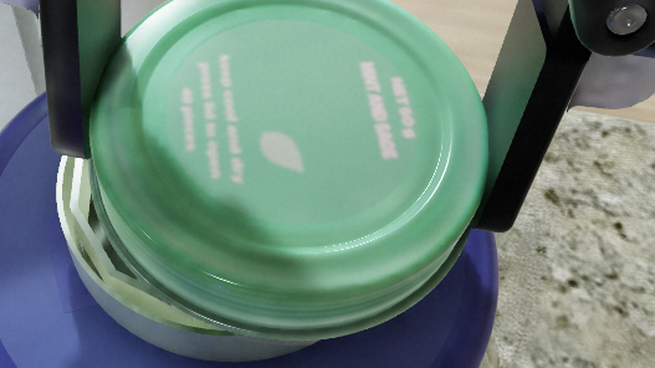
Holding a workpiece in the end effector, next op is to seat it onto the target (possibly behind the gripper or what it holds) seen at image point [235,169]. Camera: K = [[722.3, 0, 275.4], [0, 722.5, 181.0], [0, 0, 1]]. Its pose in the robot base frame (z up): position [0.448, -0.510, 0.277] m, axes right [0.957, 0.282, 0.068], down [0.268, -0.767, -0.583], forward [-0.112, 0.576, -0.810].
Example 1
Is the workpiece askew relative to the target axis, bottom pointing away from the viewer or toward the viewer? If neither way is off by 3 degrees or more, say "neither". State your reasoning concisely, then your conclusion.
If it were straight, the workpiece would be seen about 38° from end-on
It's seen about 34° from end-on
Its tail end leans 38 - 34 = 4° toward the viewer, so its bottom points away from the viewer
So: away
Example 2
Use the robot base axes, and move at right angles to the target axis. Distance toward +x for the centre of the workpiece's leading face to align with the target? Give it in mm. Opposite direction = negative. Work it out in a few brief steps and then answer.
Move to the right ≈ -9.4 mm, along [0.97, 0.23, 0.00]
Move away from the viewer ≈ -0.4 mm, along [-0.23, 0.97, 0.00]
x: -9.4 × 0.97 + -0.4 × -0.23 = -9.0 mm
So: -9.0
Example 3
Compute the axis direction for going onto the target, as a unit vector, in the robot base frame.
[0.00, 0.00, -1.00]
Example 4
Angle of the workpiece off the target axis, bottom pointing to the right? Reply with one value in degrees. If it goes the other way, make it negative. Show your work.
Bottom at (286, 156)
10 mm back along its center line: (291, 125)
If it were straight, that would be at (290, 122)
The difference has a component of 1.1 px to the right
At about 5.63 px/mm, that's 1.1 / 5.63 = 0.2 mm
Its tail end leans asin(0.2 / 10) = 1° that way, so its bottom points to the left
So: -1
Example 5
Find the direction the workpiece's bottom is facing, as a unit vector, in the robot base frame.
[-0.03, 0.06, -1.00]
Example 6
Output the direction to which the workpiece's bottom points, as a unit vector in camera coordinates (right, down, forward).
[-0.08, 0.53, 0.85]
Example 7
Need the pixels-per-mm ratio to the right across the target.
5.2
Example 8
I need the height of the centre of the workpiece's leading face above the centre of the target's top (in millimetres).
4.9 mm
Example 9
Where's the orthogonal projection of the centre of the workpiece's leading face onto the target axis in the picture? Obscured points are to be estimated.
(236, 154)
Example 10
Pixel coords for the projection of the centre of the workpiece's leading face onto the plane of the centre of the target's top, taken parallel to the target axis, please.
(284, 172)
